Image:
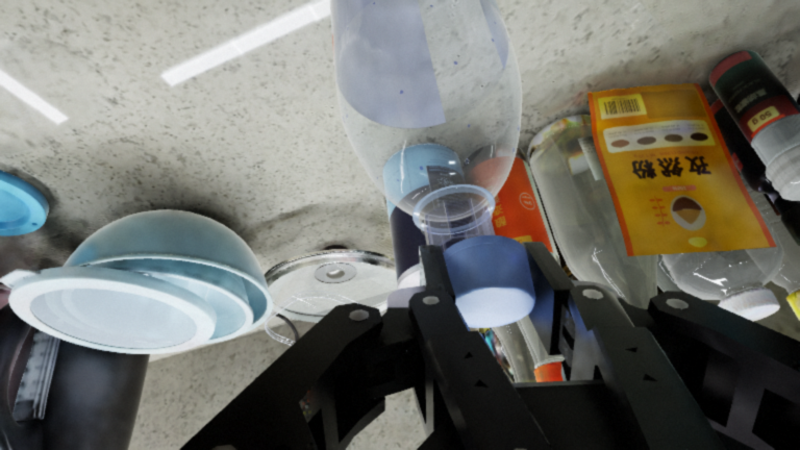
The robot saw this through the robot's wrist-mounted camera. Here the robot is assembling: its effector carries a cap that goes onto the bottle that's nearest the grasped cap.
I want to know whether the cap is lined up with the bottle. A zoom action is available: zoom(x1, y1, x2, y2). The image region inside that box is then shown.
zoom(390, 190, 580, 380)
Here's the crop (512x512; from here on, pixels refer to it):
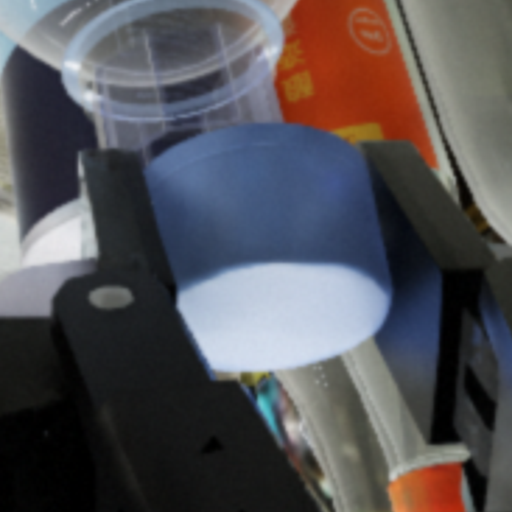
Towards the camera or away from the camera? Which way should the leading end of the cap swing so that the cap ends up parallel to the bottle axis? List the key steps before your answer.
If it were straight, the cap would be seen about 63° from end-on
It's seen about 58° from end-on
Its rear end leans 63 - 58 = 5° towards the camera, so its leading end points away from the camera
Answer: Towards
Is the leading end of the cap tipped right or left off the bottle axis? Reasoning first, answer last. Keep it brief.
Leading end at [249, 190]
10 mm back along its center line: [259, 258]
If it were straight, that would be at [266, 261]
The difference has a component of 5.6 px left
At about 8.2 px/mm, that's 5.6 / 8.2 = 0.7 mm
Its rear end leans asin(0.7 / 10) = 4° that way, so its leading end points right
Answer: Right
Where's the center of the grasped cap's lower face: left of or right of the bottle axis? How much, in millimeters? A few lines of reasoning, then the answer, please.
Leading end at [249, 190], bottle at [196, 168]
Gap along the axis ≈ 4.7 mm
Pushed straight on, it lands at [241, 158]
Its miss has a component of 46.1 px right
Scale that way ≈ 7.76 px/mm
Offset = 46.1 / 7.76 = 5.9 mm
Answer: Right, 5.9 mm
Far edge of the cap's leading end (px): [260, 248]
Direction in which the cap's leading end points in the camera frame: [-0.03, -0.79, 0.61]
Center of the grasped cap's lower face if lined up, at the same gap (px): [203, 200]
